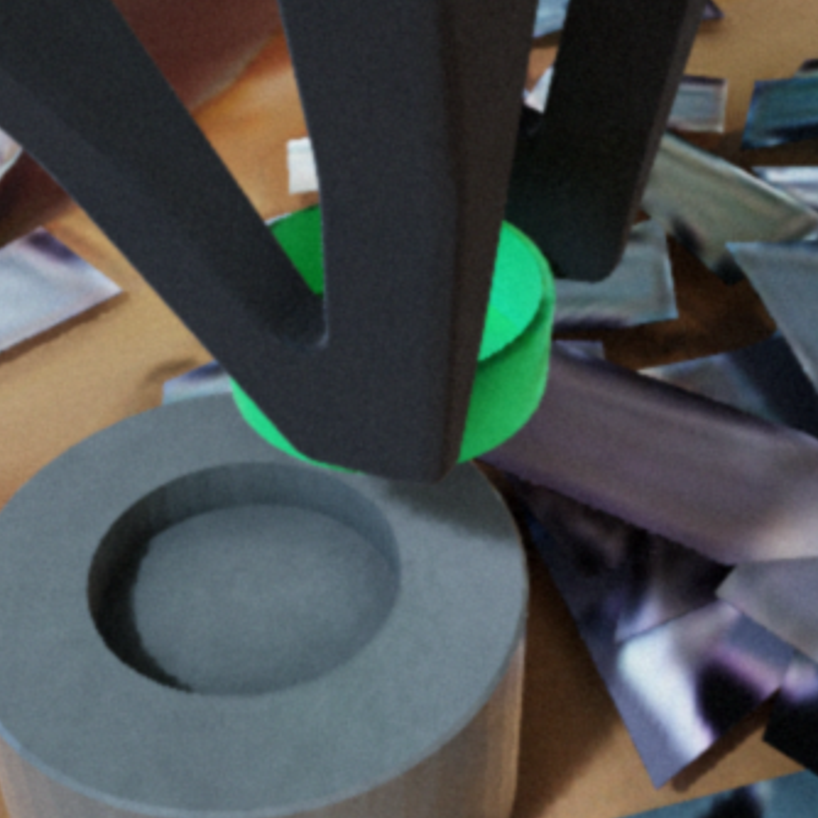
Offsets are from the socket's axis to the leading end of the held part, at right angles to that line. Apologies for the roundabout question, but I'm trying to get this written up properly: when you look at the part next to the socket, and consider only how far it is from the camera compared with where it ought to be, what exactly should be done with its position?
Move it closer to the camera
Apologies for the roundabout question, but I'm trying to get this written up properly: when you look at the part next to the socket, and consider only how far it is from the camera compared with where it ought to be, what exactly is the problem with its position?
It's too far from the camera
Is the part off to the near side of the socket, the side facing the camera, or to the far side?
far
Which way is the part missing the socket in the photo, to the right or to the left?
It's missing it to the right.
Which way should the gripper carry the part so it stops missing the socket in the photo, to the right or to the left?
It should carry it to the left.
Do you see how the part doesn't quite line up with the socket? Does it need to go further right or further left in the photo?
It needs to go further left.
